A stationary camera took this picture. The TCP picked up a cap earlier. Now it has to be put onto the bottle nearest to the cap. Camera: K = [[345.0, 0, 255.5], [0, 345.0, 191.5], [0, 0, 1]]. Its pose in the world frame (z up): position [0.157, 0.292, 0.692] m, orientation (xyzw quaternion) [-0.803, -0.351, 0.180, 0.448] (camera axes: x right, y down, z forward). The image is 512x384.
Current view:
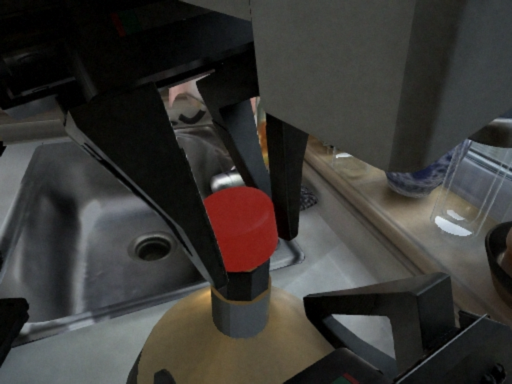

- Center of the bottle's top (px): (241, 252)
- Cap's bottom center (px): (241, 244)
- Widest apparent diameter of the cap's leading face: 75 px
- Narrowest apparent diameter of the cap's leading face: 52 px
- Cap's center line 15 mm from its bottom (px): (234, 218)
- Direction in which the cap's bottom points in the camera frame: [0.15, 0.80, 0.58]
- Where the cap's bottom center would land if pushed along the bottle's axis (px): (241, 252)
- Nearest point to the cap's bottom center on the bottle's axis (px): (241, 244)
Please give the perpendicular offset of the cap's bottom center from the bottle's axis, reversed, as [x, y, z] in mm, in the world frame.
[0.0, -0.1, 0.0]
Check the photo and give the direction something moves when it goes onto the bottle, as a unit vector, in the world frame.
[0.00, 0.00, -1.00]
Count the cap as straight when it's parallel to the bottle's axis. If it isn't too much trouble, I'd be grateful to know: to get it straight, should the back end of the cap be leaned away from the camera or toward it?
Away
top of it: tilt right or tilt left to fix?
right
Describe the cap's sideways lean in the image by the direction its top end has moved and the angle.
Left, 10.0°
